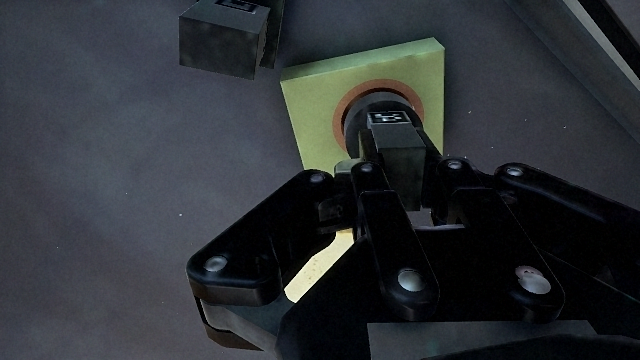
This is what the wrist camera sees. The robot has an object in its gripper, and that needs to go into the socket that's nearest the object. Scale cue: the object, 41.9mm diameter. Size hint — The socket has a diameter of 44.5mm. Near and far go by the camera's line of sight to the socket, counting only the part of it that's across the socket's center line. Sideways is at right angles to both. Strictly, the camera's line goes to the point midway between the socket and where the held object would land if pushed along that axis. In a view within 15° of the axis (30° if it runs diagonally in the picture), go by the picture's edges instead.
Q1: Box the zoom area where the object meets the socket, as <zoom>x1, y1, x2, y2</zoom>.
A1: <zoom>270, 70, 480, 280</zoom>
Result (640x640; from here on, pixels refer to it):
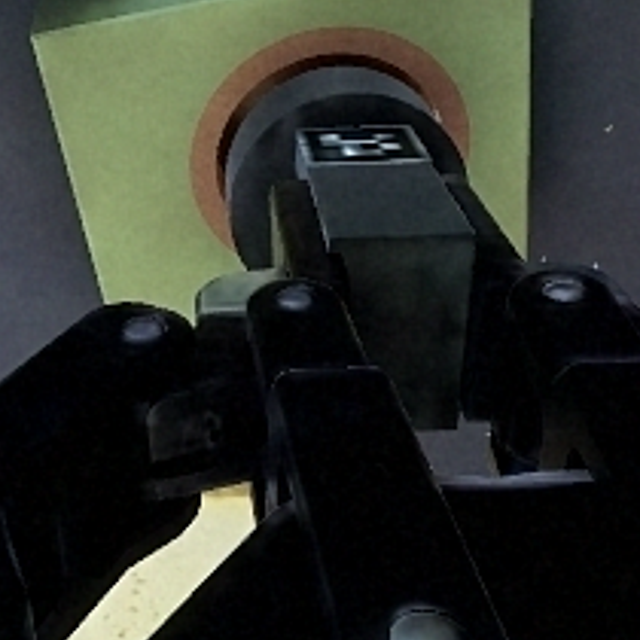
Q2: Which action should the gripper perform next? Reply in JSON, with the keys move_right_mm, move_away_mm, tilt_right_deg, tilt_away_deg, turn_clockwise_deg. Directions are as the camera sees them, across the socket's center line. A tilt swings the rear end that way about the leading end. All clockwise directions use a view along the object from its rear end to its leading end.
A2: {"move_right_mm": -0.3, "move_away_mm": 0.3, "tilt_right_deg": -1, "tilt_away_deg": 10, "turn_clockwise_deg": 0}
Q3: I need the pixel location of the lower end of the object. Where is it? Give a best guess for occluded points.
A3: (335, 175)
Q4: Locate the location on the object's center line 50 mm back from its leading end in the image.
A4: (377, 285)
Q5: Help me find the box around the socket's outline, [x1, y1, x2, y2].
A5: [216, 53, 443, 257]
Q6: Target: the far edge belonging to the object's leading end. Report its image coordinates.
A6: (366, 270)
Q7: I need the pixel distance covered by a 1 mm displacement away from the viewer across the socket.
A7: 4.5
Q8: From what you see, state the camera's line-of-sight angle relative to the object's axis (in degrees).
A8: 20 degrees
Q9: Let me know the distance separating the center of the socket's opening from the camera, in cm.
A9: 21.5 cm
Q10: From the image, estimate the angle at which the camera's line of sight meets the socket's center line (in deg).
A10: 30 degrees
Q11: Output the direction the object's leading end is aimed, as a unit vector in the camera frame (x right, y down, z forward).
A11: [0.03, -0.46, 0.89]
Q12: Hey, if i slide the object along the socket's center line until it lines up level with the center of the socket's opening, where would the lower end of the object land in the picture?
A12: (330, 160)
